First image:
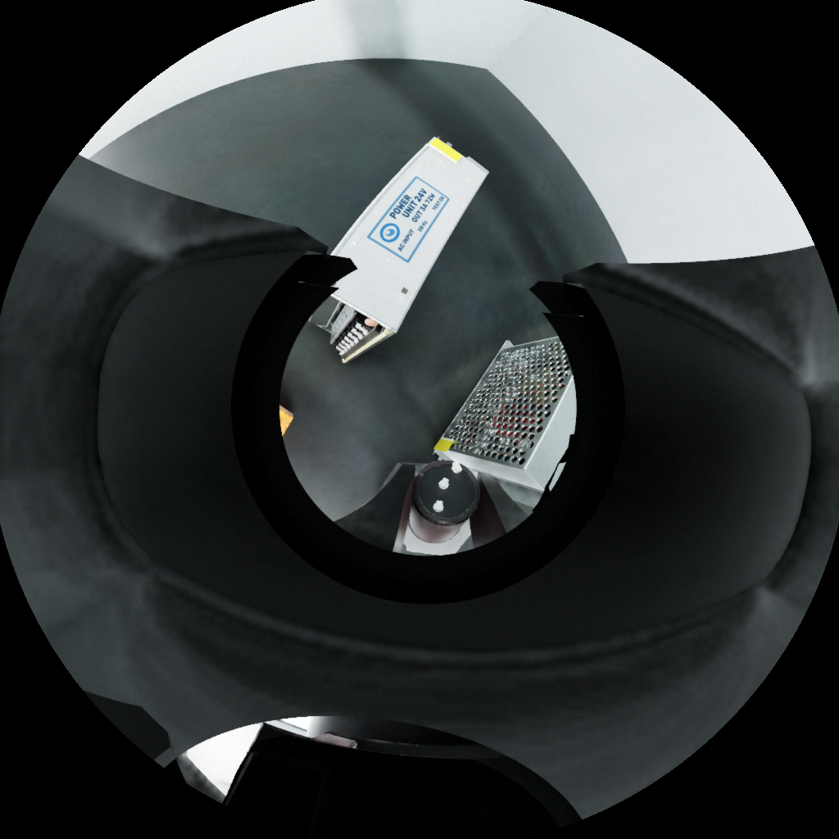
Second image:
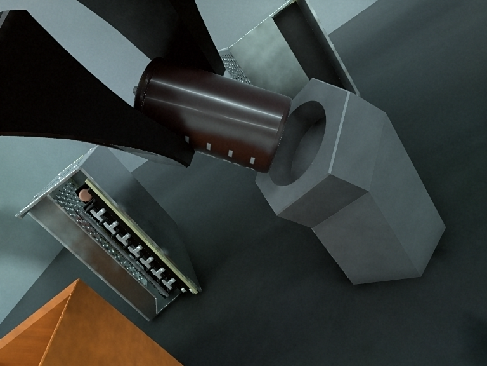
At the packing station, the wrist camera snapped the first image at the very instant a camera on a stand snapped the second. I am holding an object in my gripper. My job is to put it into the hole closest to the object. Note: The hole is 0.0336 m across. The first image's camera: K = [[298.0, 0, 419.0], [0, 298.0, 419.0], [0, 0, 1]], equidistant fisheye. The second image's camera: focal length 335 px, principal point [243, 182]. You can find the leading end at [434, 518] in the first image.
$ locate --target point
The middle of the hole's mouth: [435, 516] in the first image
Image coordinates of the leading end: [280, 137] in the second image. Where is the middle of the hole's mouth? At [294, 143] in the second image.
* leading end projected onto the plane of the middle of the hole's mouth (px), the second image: [294, 143]
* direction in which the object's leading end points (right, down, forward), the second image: [0.95, 0.31, -0.04]
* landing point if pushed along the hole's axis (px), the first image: [434, 516]
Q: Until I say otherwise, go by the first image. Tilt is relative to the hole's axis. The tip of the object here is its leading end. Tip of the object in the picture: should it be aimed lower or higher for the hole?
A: higher
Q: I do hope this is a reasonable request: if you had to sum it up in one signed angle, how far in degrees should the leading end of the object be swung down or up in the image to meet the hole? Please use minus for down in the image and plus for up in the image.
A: +25.2°
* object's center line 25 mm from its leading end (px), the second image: [214, 116]
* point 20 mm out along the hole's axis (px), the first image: [435, 523]
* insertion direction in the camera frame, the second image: [0.86, 0.33, 0.40]
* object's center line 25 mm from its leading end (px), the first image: [439, 506]
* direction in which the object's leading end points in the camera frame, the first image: [-0.05, 0.54, 0.84]
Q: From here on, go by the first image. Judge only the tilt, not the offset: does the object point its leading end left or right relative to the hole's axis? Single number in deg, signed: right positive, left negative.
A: -5.1
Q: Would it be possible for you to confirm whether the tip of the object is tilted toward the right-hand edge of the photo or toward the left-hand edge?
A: It is tilted toward the left-hand edge.
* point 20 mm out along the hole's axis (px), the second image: [248, 121]
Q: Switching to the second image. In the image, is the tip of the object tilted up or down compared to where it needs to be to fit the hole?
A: up
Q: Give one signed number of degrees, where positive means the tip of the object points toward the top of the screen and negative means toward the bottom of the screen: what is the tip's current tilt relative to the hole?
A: 7.5
